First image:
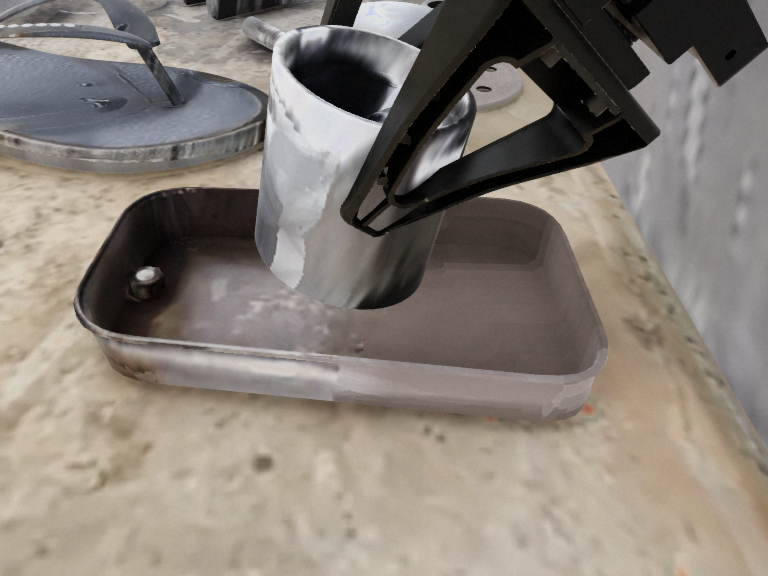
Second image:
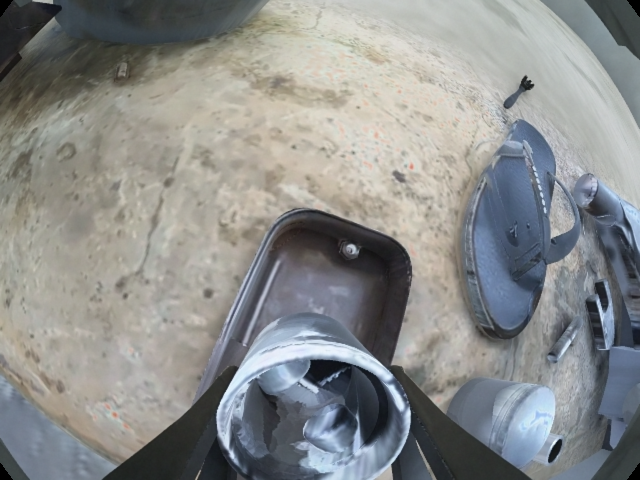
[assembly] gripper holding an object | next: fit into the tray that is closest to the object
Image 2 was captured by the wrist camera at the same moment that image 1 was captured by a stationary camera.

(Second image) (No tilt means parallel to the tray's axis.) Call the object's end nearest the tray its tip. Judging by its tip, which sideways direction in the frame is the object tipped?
Right

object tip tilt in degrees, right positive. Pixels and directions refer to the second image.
8.7

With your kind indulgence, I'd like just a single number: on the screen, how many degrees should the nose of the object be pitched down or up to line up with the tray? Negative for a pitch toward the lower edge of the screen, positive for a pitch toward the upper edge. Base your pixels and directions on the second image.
-10.8°

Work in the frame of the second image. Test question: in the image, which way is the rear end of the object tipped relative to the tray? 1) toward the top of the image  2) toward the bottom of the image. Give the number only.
2

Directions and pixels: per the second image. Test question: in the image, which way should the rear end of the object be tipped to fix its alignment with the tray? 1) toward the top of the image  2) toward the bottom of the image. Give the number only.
1
